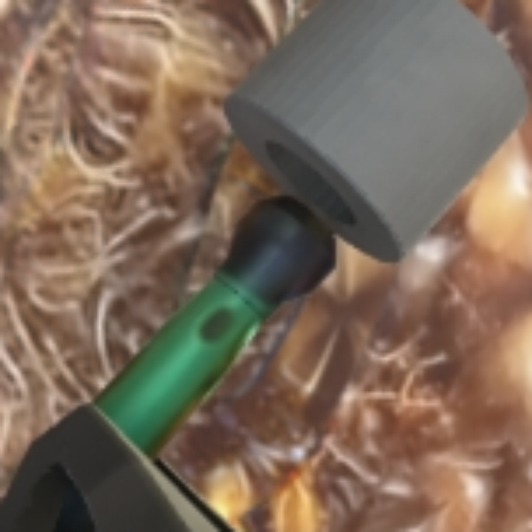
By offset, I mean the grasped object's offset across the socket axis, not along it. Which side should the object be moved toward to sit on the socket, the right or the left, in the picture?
left
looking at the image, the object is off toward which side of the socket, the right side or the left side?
the right side
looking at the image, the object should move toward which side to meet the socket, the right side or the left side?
the left side
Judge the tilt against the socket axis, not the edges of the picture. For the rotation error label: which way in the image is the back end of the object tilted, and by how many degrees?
Right, 2°
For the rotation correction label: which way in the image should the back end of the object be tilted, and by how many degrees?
Left, 2°
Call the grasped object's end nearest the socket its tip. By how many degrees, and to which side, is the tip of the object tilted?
2° to the left
